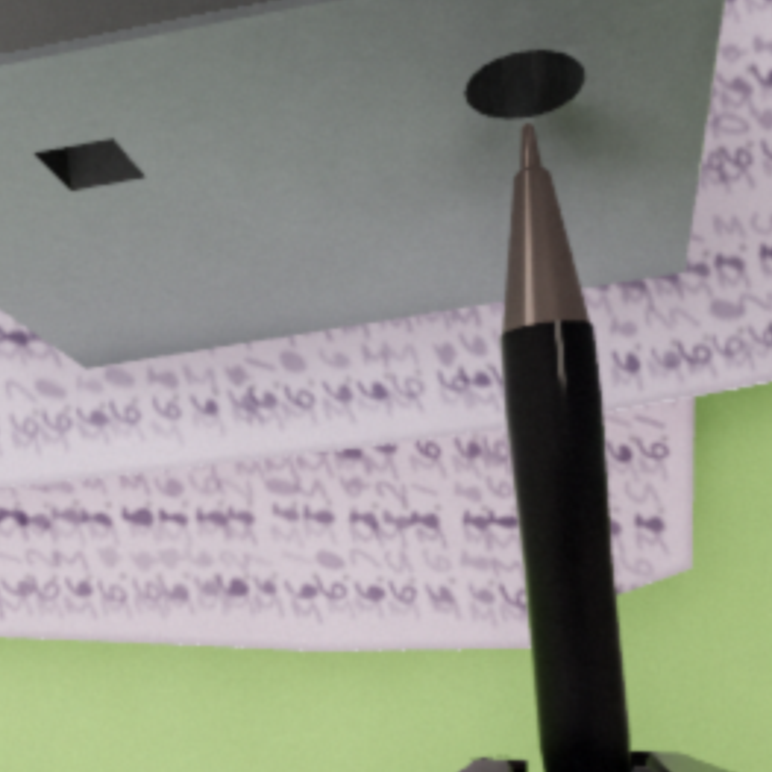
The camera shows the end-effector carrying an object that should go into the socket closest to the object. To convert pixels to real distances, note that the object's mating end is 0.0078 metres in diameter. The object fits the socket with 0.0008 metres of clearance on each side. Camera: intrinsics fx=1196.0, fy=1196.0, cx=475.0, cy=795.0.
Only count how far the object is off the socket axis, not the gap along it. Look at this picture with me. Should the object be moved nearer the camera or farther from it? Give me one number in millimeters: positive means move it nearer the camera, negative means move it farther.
+2.3 mm

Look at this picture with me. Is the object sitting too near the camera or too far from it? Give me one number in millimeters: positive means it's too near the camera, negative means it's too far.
-2.3 mm

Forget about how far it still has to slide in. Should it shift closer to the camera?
Yes

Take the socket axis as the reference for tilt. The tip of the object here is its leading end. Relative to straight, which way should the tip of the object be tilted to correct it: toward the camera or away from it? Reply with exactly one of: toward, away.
away
